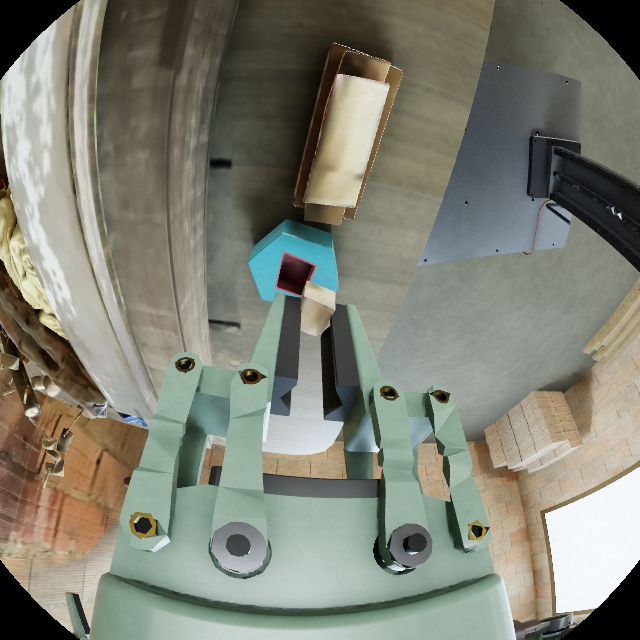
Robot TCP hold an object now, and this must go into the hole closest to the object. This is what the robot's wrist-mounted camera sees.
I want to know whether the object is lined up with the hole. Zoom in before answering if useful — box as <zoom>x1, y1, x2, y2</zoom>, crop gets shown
<zoom>240, 200, 390, 350</zoom>
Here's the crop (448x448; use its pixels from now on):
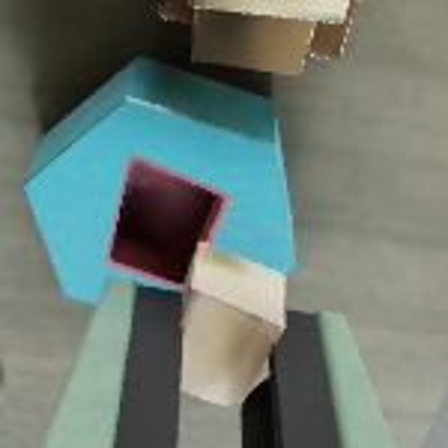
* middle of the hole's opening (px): [160, 226]
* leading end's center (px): [221, 300]
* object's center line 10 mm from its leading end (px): [219, 345]
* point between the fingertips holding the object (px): [214, 362]
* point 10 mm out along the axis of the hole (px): [155, 261]
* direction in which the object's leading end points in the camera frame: [0.01, -0.71, 0.70]
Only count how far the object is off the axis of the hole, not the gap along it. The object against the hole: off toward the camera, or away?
away
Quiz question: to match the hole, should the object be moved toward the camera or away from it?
Toward it
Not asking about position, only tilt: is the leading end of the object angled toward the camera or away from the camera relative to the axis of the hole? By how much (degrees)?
toward, 1.6°
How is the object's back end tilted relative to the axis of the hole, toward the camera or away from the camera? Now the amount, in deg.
away, 1.6°
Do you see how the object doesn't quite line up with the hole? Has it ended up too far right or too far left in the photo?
It's ended up too far right.
